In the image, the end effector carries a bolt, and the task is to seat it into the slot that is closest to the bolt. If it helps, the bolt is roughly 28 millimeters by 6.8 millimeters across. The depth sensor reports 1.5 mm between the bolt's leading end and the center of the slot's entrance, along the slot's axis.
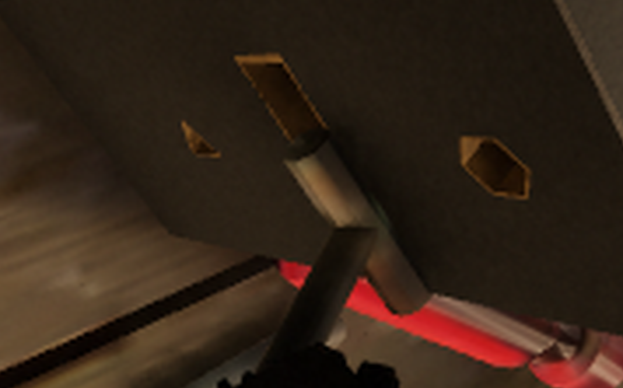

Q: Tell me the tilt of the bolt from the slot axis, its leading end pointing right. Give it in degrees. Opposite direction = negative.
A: -9
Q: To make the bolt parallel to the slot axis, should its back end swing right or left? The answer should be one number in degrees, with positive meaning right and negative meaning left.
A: -9
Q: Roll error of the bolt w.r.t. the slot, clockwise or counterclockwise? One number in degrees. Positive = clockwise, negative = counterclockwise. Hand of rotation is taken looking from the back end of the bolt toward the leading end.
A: 0
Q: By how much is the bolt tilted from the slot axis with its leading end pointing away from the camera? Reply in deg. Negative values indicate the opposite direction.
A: +14
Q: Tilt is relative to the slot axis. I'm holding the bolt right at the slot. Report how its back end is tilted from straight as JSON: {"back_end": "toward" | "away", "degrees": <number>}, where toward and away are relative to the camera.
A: {"back_end": "toward", "degrees": 14}
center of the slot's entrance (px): x=320, y=153
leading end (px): x=370, y=206
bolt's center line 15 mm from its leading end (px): x=325, y=292
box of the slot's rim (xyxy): [240, 62, 396, 238]
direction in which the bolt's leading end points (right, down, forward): [0.40, -0.65, 0.65]
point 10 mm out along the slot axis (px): x=272, y=204
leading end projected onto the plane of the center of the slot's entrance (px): x=377, y=198
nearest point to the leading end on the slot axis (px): x=313, y=161
